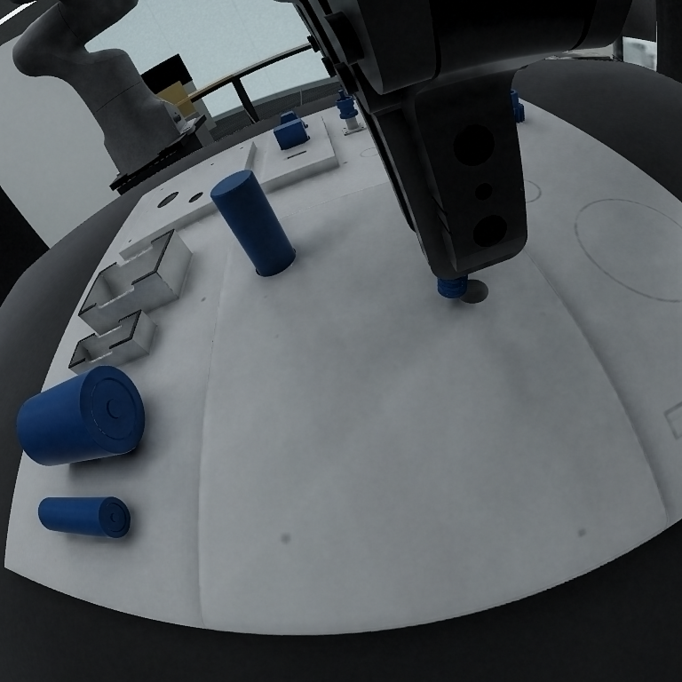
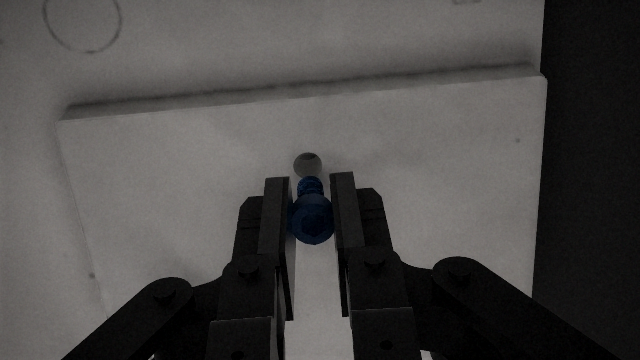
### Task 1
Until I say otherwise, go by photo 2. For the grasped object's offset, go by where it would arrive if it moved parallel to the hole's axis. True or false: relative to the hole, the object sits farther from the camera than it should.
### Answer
True
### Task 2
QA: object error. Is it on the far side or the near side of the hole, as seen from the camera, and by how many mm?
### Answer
Far side, 5.8 mm
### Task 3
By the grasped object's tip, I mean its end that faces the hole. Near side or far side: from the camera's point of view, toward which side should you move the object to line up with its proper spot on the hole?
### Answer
Near side
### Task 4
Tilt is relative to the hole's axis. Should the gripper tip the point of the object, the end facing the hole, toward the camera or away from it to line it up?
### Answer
Toward the camera
